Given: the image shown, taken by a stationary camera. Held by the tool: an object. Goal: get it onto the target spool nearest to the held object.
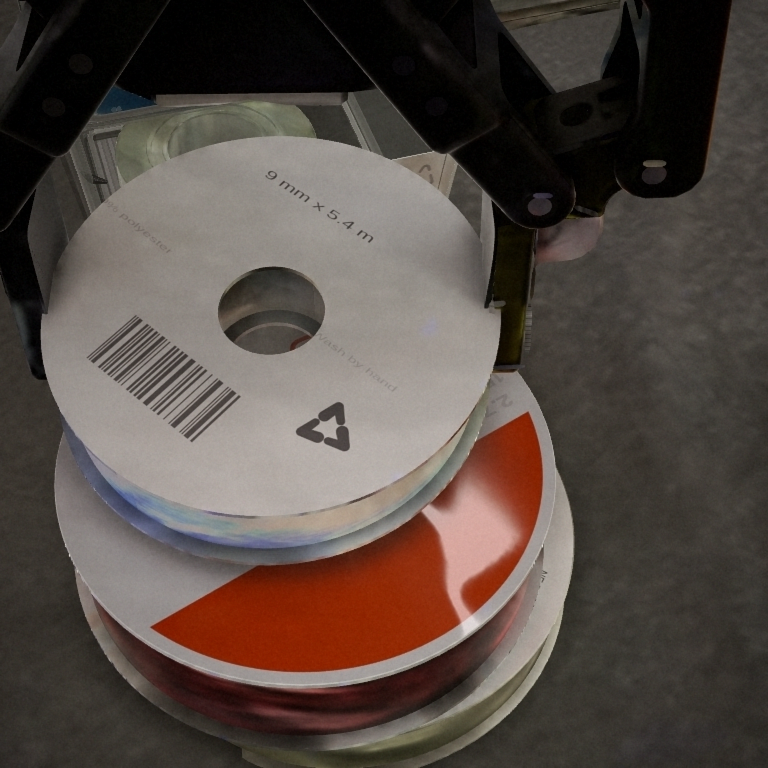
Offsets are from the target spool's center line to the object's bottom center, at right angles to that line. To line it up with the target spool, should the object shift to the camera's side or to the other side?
the camera's side
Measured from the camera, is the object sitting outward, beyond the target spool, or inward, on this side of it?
Outward
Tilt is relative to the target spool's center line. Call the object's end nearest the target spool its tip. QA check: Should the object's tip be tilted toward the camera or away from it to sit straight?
The tip should be tilted 8° toward the camera.
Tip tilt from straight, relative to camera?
8° away from the camera.
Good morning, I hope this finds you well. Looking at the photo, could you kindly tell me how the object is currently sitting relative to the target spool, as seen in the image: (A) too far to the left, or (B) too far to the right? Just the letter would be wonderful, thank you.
A
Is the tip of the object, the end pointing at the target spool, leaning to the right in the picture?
Yes
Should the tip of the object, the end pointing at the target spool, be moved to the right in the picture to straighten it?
No
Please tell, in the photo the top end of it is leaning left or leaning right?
left
